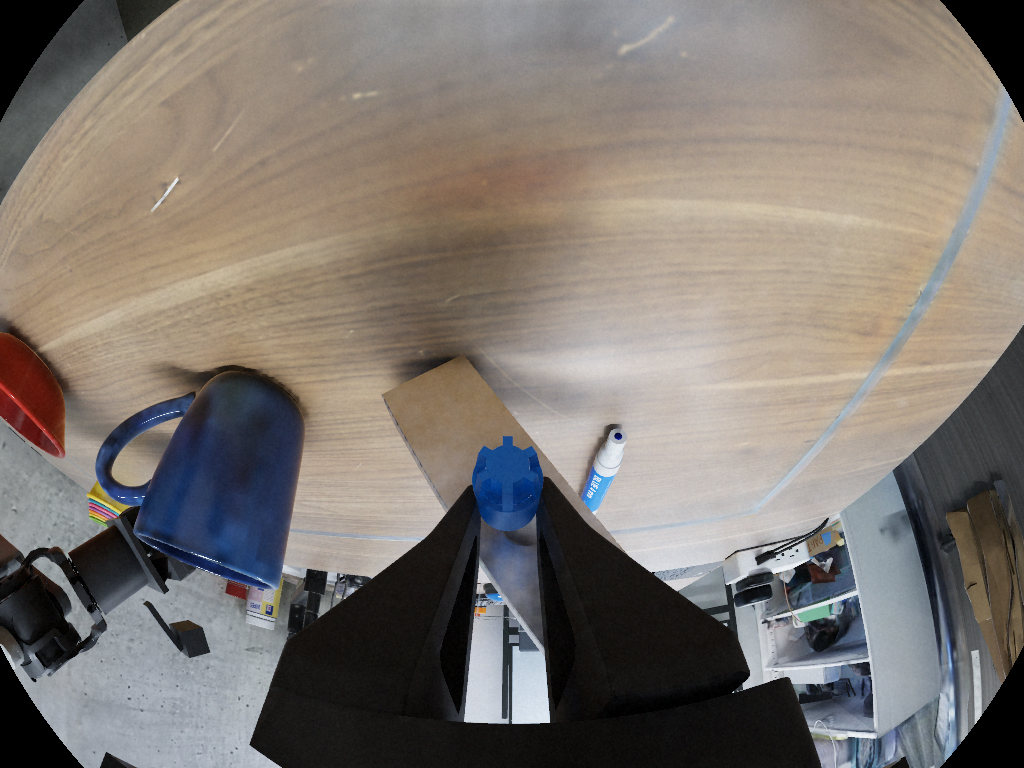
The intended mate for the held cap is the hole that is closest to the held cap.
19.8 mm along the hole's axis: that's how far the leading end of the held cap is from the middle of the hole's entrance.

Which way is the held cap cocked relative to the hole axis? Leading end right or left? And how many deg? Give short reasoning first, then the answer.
Leading end at (507, 502)
20 mm back along its center line: (507, 477)
If it were straight, that would be at (506, 474)
The difference has a component of 1.2 px right
At about 3.95 px/mm, that's 1.2 / 3.95 = 0.3 mm
Its back end leans asin(0.3 / 20) = 1° that way, so its leading end points left
So: left, 1 degree
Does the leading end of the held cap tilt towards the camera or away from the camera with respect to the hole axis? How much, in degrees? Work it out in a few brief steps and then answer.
If it were straight, the held cap would be seen about 22° from end-on
It's seen about 19° from end-on
Its back end leans 22 - 19 = 3° towards the camera, so its leading end points away from the camera
So: away, 3 degrees
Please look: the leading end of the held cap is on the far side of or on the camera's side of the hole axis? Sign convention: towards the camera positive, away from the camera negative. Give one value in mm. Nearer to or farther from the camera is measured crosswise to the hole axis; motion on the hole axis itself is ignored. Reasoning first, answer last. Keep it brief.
Leading end at (507, 502), hole at (526, 519)
Gap along the axis ≈ 19.8 mm
Pushed straight in, it lands at (508, 523)
Its miss has a component of 5.2 px towards the camera
Scale that way ≈ 2.71 px/mm
Offset = 5.2 / 2.71 = 1.9 mm
So: 1.9
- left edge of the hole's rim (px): (498, 518)
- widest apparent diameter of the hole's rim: 57 px
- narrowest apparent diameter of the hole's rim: 52 px
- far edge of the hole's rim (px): (527, 493)
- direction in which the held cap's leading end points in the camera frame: [-0.01, 0.59, 0.81]
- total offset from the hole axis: 6.5 mm
